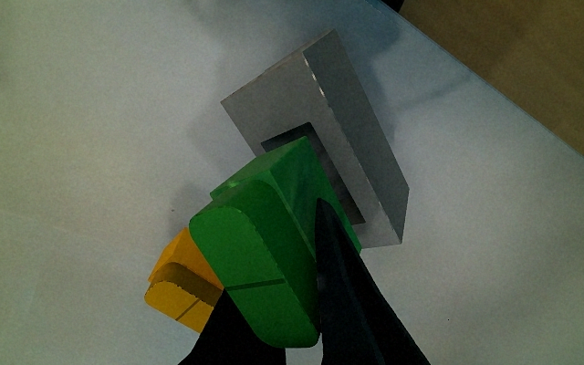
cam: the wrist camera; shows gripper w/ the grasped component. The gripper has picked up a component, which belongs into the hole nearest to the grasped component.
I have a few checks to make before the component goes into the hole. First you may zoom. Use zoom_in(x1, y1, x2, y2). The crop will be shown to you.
zoom_in(170, 85, 450, 365)
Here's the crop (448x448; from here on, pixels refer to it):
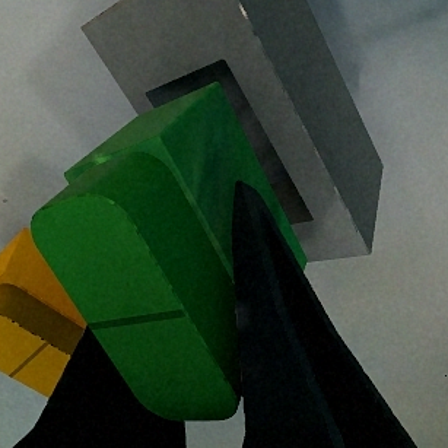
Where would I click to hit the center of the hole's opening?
(230, 157)
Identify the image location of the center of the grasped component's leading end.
(221, 188)
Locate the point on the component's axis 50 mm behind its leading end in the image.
(148, 297)
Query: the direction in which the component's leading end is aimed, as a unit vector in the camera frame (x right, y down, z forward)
[0.37, -0.43, 0.82]
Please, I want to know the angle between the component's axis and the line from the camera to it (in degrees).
36°
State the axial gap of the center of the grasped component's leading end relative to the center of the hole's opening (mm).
14.9 mm
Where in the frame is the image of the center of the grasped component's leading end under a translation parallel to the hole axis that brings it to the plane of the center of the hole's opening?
(236, 160)
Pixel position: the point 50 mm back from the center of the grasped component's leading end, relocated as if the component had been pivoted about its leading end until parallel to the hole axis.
(150, 321)
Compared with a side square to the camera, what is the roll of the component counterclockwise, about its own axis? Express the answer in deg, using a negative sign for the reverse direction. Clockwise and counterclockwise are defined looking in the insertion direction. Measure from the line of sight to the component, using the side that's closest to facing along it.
-34
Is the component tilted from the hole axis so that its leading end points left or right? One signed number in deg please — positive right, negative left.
3
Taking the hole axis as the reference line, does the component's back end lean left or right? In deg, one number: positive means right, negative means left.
-3
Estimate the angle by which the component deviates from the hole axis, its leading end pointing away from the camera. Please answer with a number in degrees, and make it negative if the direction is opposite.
8
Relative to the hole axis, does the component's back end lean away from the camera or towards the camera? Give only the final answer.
Towards
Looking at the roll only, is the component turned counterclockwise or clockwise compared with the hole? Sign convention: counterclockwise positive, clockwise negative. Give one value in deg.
0
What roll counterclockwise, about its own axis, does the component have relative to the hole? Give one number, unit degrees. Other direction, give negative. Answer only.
0
